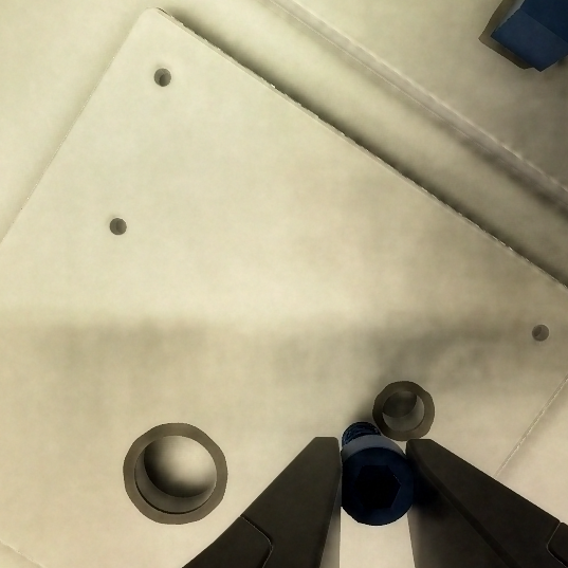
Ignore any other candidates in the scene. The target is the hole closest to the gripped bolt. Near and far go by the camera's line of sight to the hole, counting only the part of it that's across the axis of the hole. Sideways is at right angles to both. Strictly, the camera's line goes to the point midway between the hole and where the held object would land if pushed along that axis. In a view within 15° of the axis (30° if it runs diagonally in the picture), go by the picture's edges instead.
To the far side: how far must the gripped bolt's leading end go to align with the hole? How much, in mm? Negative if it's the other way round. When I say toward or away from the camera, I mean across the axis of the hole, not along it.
-1.8
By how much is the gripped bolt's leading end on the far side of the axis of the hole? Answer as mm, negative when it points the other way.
1.8
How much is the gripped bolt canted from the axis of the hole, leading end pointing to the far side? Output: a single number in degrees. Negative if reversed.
5
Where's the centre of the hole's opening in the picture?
(403, 411)
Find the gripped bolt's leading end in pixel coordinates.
(361, 441)
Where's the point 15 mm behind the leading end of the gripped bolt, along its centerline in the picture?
(368, 462)
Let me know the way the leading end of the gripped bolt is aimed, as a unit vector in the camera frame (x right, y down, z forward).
[0.01, -0.02, 1.00]
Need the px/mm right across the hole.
4.9
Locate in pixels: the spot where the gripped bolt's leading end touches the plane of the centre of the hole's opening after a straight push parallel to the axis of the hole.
(360, 437)
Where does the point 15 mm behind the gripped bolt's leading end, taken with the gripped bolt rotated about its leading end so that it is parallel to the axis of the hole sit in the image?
(369, 470)
